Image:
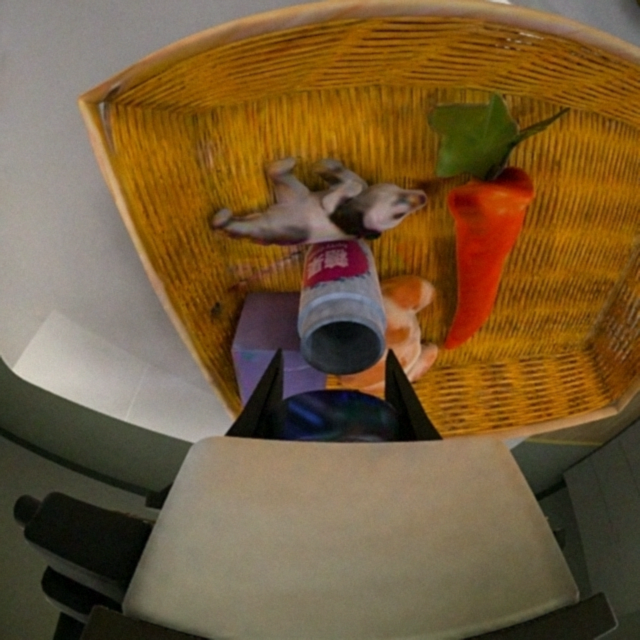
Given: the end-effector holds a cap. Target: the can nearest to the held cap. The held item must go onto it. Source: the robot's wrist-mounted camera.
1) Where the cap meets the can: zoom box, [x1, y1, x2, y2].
[230, 280, 460, 510]
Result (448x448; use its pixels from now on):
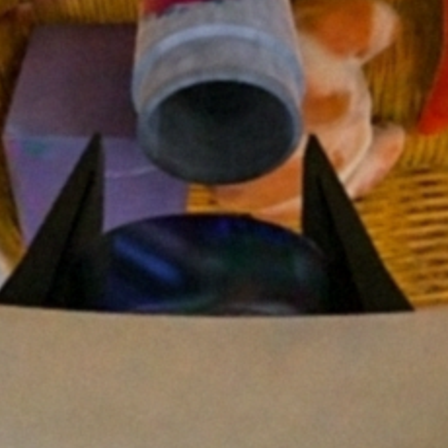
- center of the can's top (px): [220, 134]
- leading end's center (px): [202, 274]
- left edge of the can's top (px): [136, 136]
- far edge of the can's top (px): [220, 186]
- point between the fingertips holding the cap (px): [204, 147]
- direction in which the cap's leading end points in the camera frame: [0.04, -0.73, 0.68]
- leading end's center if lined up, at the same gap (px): [225, 275]
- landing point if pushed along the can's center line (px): [201, 133]
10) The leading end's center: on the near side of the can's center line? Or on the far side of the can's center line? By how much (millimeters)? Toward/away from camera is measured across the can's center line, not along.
1 mm to the near side
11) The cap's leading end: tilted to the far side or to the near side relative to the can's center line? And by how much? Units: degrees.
4.3 degrees to the near side
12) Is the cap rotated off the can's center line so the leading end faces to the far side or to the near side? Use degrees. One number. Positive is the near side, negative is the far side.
4.3
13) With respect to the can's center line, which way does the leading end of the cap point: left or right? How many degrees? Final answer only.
1.2 degrees right
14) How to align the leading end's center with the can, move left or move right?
right
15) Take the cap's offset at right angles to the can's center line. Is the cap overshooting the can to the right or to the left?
left
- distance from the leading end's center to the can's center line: 5 mm
